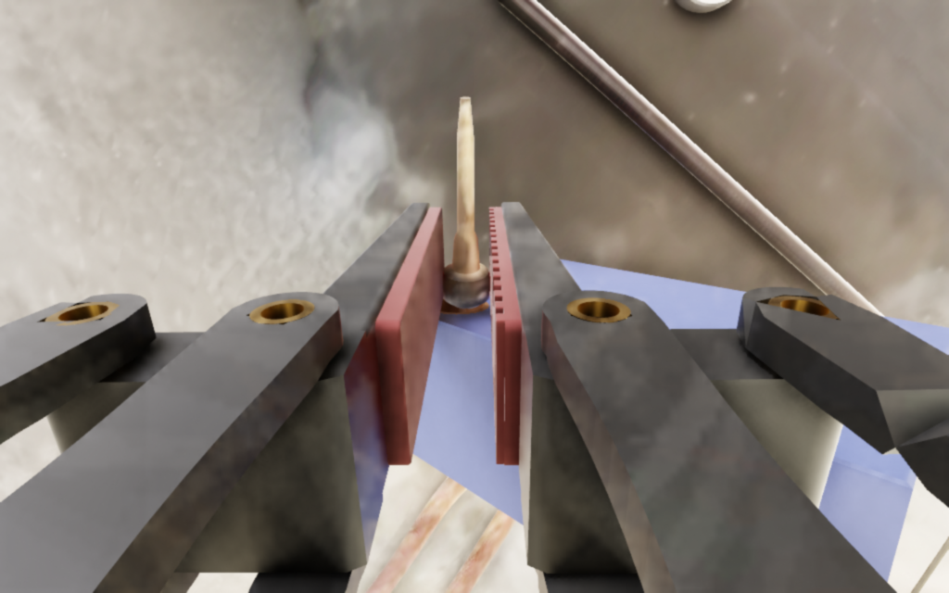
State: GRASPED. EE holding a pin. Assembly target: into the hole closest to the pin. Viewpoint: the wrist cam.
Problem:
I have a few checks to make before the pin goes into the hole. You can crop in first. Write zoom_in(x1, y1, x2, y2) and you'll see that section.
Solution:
zoom_in(360, 90, 640, 370)
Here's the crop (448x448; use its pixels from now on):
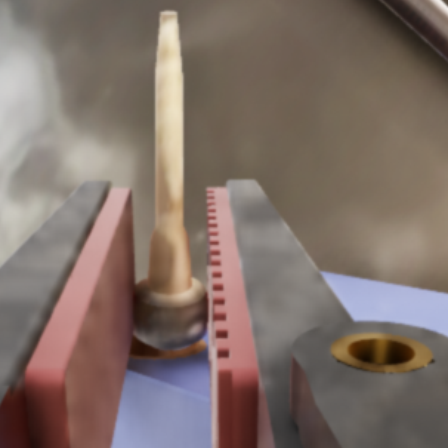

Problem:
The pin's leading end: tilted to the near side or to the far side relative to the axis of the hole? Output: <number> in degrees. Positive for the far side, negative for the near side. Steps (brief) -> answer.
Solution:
If it were straight, the pin would be seen about 73° from end-on
It's seen about 56° from end-on
Its rear end leans 73 - 56 = 17° to the near side, so its leading end points to the far side
Answer: 17

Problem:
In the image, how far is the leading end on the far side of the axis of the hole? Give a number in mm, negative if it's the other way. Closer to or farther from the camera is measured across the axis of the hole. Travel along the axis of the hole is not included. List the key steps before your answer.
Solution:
Leading end at (170, 339), hole at (156, 344)
Gap along the axis ≈ 2.3 mm
Pushed straight in, it lands at (170, 353)
Its miss has a component of 8.3 px to the near side
Scale that way ≈ 1.83 px/mm
Offset = 8.3 / 1.83 = 4.5 mm
Answer: -4.5

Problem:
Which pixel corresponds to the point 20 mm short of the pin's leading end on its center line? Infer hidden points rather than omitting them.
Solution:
(169, 225)

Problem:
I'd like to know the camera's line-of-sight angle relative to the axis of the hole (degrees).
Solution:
73

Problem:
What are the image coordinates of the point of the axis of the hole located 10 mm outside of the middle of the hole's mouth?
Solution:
(155, 285)

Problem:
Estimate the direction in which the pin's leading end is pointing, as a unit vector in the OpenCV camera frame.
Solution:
[-0.01, 0.84, 0.55]
